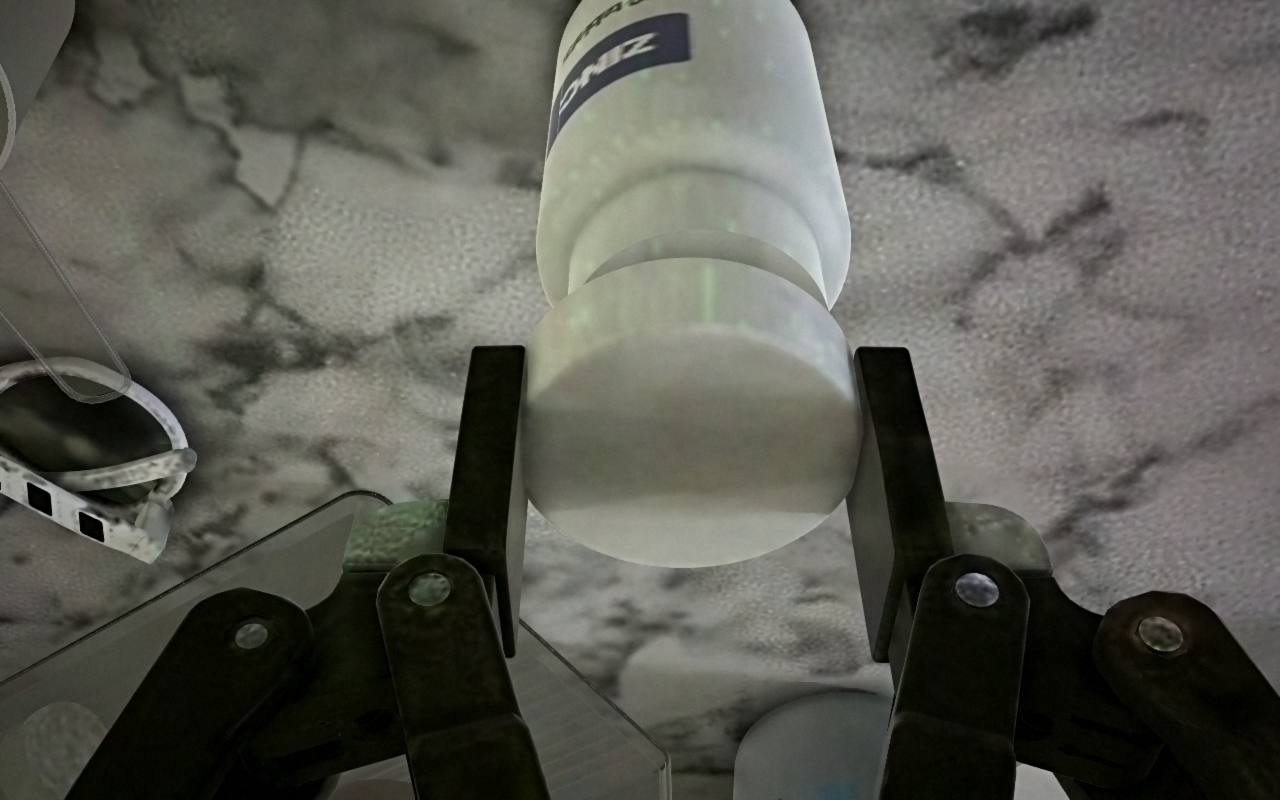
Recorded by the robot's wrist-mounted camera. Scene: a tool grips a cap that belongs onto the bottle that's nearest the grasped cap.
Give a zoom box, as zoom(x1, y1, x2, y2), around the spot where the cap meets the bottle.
zoom(370, 50, 960, 640)
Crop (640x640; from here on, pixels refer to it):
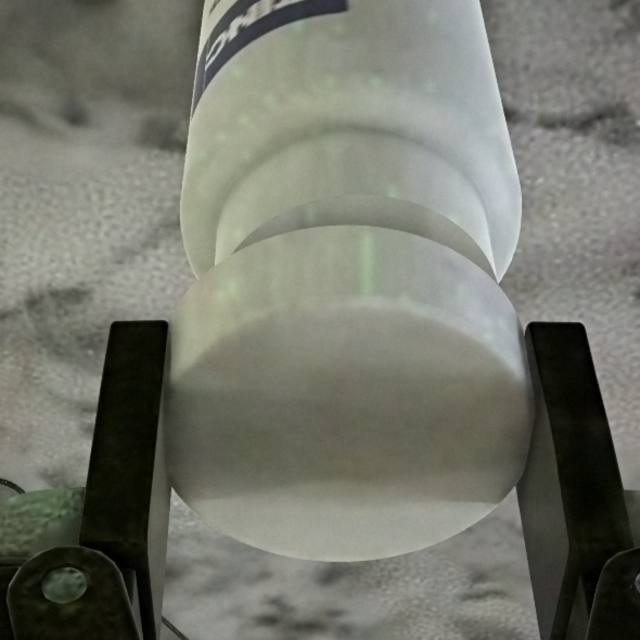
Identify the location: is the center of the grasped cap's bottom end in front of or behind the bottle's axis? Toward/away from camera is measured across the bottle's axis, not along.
In front
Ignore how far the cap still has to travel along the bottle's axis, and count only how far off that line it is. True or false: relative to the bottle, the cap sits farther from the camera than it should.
False
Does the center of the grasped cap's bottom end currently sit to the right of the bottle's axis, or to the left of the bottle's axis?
Left
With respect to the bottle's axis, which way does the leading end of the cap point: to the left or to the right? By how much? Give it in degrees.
0°
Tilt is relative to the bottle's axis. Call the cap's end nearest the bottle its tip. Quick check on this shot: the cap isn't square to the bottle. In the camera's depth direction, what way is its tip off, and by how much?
Toward the camera, 4°
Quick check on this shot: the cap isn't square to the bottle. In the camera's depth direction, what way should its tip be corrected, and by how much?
Away from the camera, 4°
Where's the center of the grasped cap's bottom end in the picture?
[342, 368]
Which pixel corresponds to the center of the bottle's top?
[356, 317]
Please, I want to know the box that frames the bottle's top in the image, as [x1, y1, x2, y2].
[212, 195, 501, 425]
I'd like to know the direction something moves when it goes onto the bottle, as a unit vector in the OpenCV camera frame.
[0.00, -0.63, 0.77]
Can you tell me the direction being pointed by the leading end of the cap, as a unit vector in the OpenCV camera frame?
[-0.01, -0.69, 0.72]
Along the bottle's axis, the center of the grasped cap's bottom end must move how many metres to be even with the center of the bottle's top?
0.018 m
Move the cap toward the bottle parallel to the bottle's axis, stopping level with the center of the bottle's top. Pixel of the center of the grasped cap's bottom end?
[338, 284]
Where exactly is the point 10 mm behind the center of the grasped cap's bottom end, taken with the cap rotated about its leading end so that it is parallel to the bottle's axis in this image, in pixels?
[344, 419]
